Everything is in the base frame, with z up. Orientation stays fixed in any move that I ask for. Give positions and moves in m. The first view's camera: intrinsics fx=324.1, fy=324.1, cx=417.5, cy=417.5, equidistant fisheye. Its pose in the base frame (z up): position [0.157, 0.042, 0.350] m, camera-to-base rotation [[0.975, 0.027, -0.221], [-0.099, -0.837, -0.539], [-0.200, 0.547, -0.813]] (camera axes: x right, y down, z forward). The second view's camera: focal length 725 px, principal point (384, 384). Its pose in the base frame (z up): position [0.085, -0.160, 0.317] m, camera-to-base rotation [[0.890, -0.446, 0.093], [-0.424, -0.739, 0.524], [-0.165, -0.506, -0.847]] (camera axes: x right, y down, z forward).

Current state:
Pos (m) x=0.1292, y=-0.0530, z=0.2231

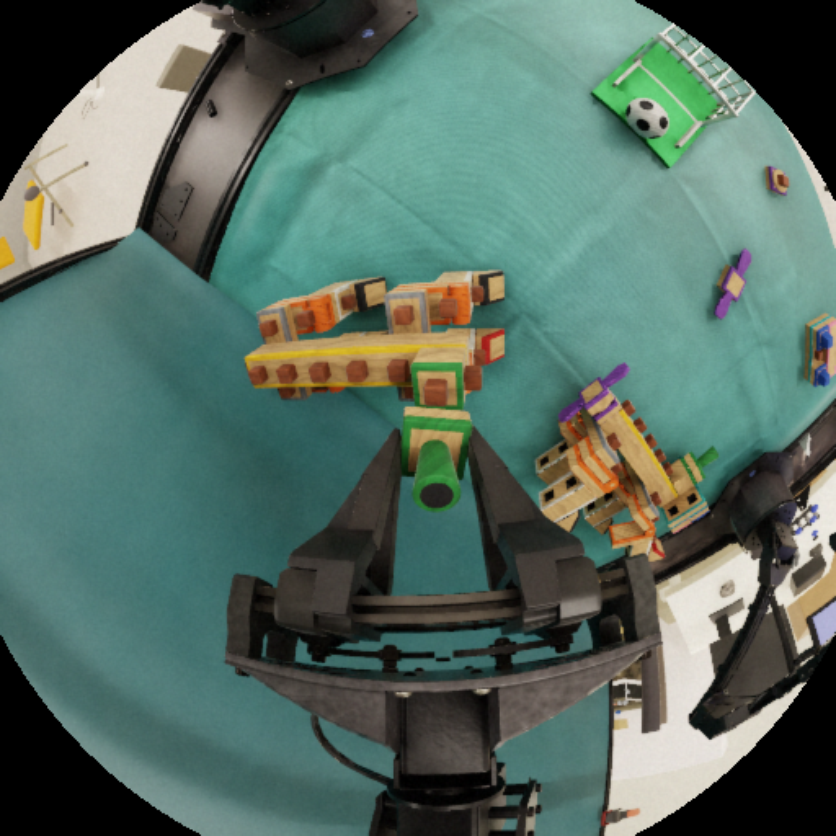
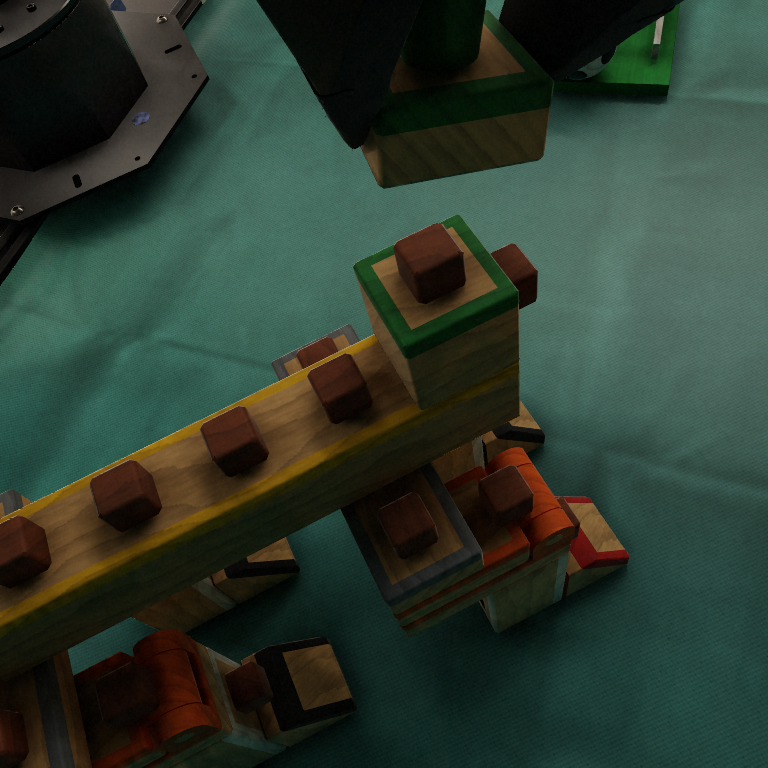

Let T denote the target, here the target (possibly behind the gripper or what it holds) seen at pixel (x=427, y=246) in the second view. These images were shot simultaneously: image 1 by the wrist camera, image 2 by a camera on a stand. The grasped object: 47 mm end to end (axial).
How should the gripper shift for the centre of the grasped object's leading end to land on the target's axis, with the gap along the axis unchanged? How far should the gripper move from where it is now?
x=-0.0047, y=0.0035, z=0.0000
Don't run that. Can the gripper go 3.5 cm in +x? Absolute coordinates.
x=0.1642, y=-0.0530, z=0.2231
